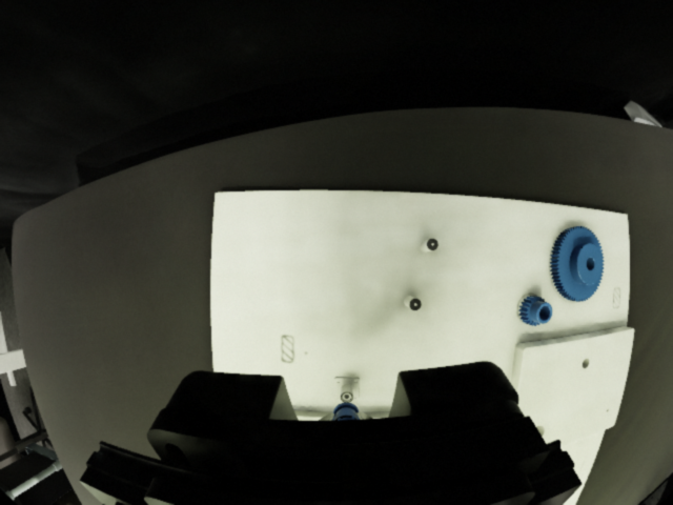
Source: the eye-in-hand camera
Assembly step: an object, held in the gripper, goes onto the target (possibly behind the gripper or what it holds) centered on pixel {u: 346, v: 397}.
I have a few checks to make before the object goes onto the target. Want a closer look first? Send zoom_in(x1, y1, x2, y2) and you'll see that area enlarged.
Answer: zoom_in(280, 350, 390, 460)
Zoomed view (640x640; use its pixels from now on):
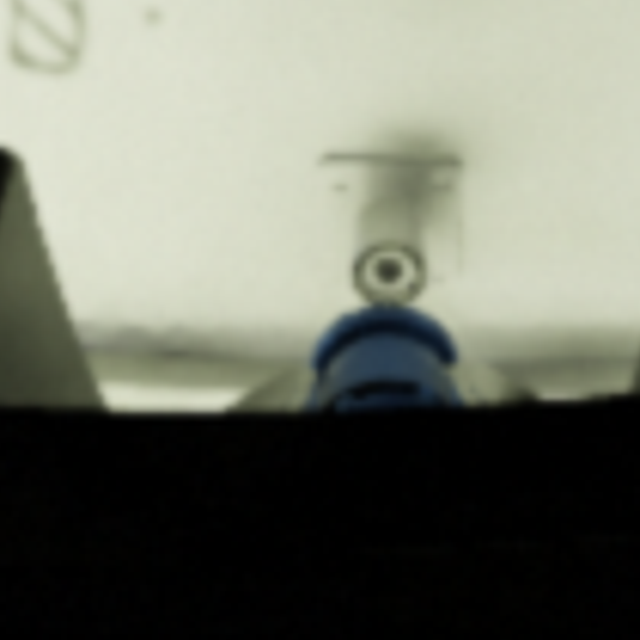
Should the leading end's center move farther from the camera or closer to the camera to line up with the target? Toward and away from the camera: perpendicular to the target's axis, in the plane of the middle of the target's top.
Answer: Farther
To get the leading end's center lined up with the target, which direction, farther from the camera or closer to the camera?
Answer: Farther
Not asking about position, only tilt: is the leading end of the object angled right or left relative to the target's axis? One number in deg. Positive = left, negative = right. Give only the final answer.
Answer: 1
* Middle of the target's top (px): [389, 277]
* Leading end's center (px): [385, 366]
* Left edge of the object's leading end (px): [309, 367]
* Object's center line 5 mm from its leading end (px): [386, 390]
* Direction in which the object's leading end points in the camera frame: [0.01, 0.04, 1.00]
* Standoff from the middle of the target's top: 3.14 cm
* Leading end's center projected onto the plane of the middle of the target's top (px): [385, 240]
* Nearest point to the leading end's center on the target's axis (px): [390, 408]
